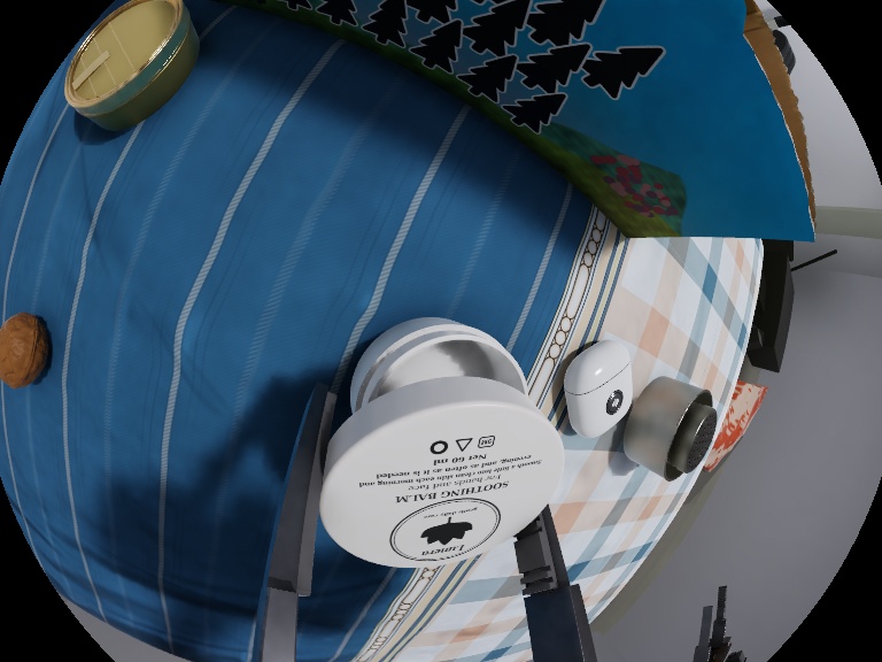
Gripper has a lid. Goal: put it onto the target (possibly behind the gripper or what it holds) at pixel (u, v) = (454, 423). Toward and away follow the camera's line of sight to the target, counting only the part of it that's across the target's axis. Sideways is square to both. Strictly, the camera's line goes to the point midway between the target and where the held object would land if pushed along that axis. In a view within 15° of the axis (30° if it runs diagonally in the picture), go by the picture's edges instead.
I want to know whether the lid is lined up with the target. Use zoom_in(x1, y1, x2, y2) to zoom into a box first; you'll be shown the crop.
zoom_in(260, 260, 660, 660)
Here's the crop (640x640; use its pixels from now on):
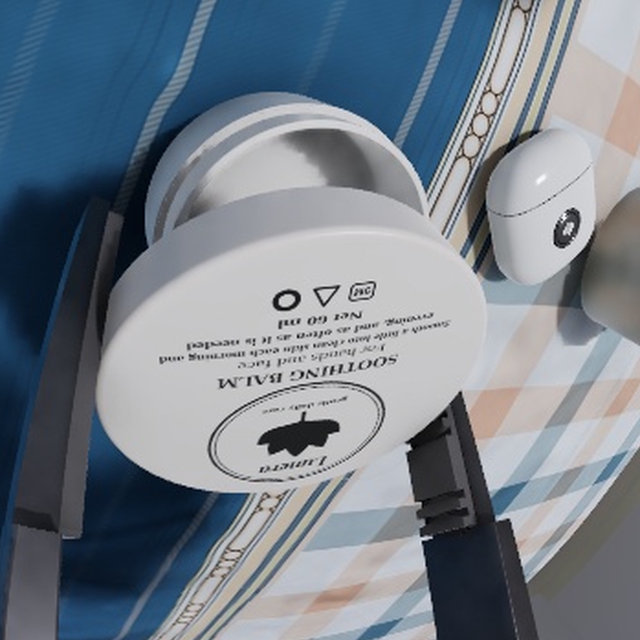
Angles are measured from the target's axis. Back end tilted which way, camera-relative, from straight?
Away from the camera.
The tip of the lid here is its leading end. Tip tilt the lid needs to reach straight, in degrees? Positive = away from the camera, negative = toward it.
+7°
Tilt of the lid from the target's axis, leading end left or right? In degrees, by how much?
10° right
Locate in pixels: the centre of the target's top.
[310, 261]
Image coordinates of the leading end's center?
[289, 349]
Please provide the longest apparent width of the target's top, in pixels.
282
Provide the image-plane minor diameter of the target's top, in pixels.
235
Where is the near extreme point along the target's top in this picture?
[233, 147]
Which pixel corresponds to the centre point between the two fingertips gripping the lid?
[276, 281]
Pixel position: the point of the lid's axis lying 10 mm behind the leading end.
[303, 389]
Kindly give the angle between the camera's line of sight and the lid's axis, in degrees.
49
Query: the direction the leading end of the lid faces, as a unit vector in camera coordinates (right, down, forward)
[-0.25, -0.35, 0.90]
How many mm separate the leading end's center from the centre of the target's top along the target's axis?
22.1 mm
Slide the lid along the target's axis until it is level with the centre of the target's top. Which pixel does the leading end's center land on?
[255, 293]
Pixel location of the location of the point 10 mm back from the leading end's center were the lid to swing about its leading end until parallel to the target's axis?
[309, 381]
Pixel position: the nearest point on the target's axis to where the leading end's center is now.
[355, 309]
